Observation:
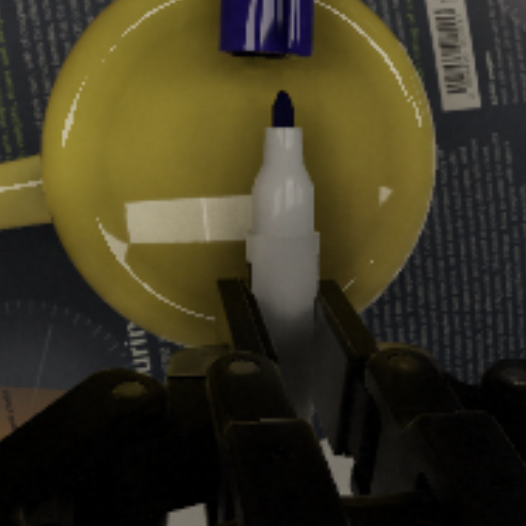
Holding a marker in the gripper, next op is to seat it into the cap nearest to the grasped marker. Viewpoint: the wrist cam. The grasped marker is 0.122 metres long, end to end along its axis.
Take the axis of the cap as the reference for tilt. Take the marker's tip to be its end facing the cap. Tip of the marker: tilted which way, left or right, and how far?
3° to the left
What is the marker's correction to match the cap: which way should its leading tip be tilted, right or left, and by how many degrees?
Right, 3 degrees
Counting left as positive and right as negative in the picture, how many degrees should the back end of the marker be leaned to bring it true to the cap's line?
3°
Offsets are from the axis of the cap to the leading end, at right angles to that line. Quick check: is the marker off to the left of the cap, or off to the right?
It's off to the right.
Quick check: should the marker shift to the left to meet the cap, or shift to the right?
It should shift to the left.
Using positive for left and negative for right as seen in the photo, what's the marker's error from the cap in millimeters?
-5.2 mm
